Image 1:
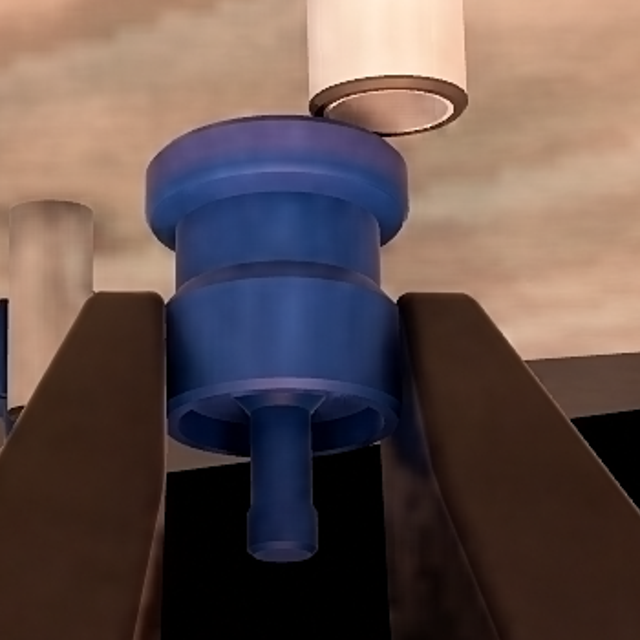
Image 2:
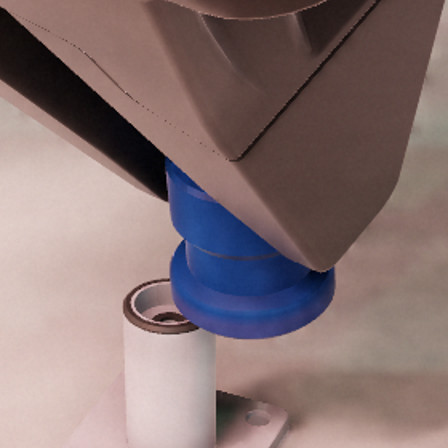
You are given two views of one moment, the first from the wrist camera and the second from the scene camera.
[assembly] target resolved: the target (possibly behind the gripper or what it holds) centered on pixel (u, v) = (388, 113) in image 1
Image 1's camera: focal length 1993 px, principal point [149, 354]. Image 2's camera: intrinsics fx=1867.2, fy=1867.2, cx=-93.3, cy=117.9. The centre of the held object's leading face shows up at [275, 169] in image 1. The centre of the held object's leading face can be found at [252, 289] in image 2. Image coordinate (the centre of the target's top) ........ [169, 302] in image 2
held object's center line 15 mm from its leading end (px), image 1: [280, 429]
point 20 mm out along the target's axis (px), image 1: [402, 486]
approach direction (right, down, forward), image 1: [-0.01, -0.97, 0.22]
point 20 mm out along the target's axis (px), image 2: [166, 106]
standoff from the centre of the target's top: 1.5 mm
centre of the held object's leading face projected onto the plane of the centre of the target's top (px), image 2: [252, 304]
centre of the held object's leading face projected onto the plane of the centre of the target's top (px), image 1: [275, 142]

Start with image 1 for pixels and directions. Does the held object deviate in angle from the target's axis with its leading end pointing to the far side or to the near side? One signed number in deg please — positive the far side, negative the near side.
7

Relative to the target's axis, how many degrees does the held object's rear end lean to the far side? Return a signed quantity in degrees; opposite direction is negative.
-7

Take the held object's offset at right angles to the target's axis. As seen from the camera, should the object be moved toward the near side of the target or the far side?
near
